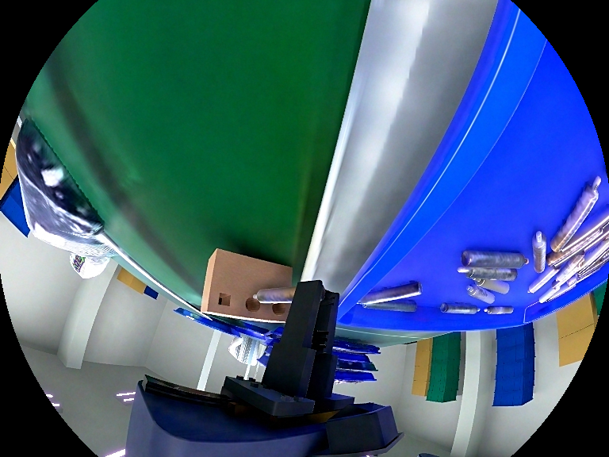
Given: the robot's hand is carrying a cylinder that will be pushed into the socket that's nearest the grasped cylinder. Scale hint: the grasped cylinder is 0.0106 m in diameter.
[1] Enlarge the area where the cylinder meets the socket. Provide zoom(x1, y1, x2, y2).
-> zoom(230, 250, 330, 350)
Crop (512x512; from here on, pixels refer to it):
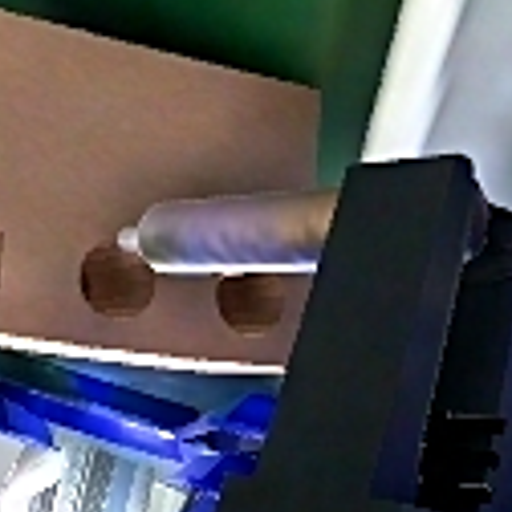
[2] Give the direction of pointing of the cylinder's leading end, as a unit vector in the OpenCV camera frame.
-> [-0.77, 0.25, 0.59]
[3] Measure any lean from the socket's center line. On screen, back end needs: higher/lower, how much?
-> Higher, 7°
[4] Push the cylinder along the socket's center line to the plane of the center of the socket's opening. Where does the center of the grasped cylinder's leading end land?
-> (123,239)
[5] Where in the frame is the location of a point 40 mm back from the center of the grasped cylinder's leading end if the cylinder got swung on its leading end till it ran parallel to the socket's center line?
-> (241,207)
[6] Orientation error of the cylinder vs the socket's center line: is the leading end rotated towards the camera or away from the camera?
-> towards
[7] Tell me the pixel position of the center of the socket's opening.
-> (118,279)
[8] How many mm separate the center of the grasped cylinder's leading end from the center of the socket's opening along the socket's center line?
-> 1 mm
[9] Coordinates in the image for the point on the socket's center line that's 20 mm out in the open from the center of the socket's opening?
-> (169,270)
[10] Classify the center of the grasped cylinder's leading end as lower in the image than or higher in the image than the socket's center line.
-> higher
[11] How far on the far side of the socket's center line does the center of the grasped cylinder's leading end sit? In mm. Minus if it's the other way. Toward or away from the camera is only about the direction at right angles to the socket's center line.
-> 3
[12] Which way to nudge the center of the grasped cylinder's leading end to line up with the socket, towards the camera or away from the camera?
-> towards
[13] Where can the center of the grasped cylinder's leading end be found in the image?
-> (124,239)
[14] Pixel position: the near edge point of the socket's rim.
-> (80,287)
